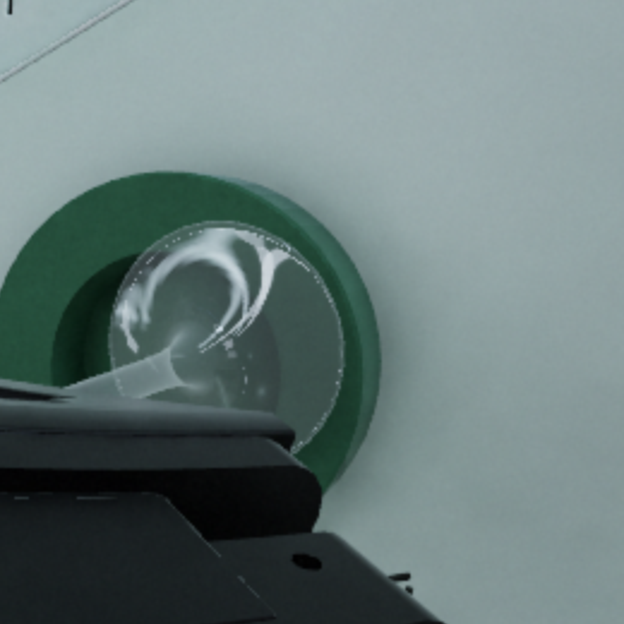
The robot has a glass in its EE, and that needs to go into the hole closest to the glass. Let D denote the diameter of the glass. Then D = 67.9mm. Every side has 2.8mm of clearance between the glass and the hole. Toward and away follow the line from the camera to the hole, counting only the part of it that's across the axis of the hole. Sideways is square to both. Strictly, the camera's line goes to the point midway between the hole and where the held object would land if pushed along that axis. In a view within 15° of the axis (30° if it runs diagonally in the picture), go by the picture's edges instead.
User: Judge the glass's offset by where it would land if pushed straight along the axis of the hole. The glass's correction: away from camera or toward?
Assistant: Away from the camera.
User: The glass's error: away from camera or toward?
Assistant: Toward the camera.
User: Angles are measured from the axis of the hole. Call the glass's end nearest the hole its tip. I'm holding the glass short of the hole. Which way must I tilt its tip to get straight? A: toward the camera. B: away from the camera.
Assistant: B
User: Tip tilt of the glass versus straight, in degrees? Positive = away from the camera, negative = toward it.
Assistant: -8°
